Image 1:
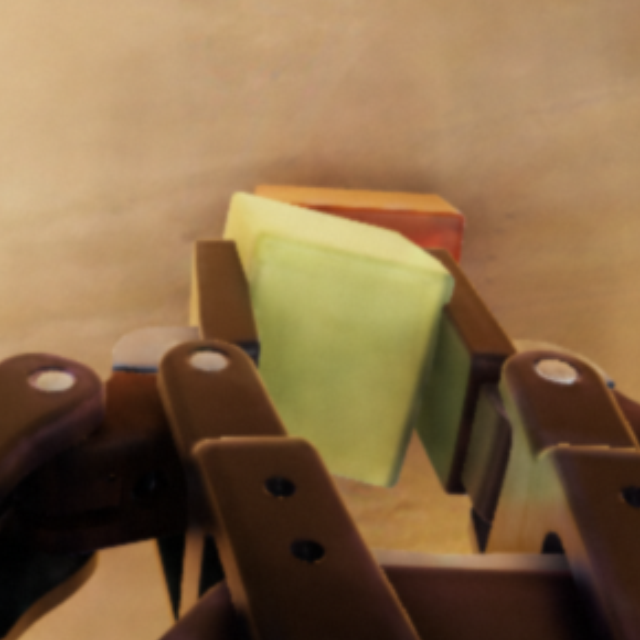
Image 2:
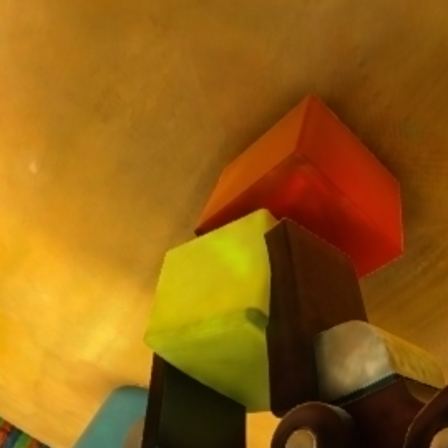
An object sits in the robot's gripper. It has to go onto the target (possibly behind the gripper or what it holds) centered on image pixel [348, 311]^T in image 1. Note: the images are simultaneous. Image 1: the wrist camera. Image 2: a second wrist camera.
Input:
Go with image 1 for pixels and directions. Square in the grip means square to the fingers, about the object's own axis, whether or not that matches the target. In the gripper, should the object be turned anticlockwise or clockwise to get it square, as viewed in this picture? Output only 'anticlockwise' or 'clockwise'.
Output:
anticlockwise

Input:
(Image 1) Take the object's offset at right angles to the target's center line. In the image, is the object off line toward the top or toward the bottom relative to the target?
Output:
Toward the top

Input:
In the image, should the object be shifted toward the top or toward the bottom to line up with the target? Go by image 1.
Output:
Toward the bottom

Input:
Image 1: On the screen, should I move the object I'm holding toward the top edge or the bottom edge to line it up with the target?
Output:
bottom

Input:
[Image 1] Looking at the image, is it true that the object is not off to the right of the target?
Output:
Yes

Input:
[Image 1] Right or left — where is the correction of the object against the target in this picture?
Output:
Right

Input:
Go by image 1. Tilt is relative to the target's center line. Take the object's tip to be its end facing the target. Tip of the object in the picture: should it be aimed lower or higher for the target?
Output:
lower

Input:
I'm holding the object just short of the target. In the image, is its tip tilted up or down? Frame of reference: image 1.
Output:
Up

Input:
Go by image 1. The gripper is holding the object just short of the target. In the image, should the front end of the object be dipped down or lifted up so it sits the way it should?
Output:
down

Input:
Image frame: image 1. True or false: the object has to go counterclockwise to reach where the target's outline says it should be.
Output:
True.
